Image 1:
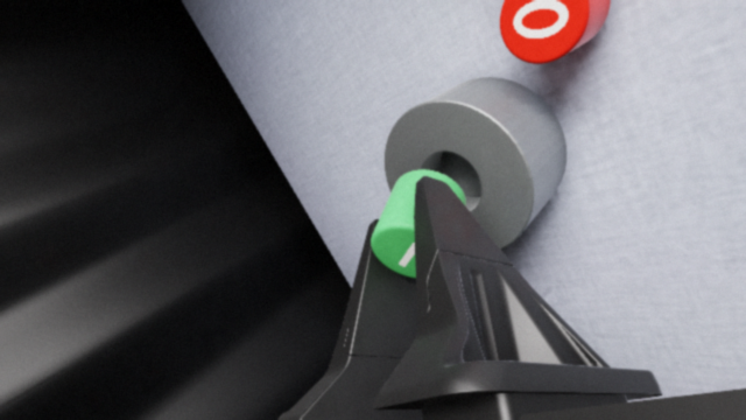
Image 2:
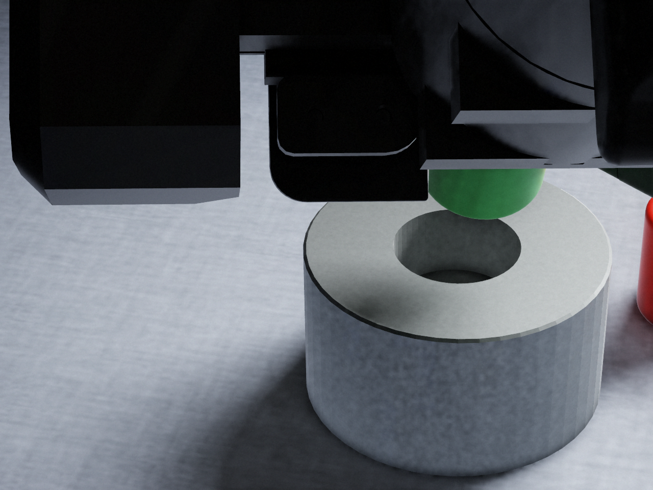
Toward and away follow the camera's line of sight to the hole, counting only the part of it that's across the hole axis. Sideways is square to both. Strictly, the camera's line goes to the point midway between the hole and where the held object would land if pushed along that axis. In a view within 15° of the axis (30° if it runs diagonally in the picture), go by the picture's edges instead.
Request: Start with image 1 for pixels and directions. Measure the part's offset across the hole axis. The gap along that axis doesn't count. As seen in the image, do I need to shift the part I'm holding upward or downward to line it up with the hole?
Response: downward

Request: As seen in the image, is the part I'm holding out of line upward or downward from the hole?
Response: upward

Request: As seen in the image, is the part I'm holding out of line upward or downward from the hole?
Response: upward

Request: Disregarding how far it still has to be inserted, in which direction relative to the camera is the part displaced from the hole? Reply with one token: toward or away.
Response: toward

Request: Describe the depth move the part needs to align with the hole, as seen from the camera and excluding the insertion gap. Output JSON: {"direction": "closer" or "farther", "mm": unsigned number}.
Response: {"direction": "farther", "mm": 5}

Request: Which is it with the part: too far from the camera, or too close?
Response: Too close to the camera, 5 mm.

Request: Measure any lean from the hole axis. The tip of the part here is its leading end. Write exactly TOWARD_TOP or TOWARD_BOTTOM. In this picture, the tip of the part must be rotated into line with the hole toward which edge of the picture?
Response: TOWARD_BOTTOM

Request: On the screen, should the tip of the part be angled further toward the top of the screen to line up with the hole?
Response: No

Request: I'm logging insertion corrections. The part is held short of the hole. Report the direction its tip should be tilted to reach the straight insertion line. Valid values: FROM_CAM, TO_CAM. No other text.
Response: TO_CAM

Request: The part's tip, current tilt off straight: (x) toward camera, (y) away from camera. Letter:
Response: y

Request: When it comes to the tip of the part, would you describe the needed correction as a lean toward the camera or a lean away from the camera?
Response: Toward
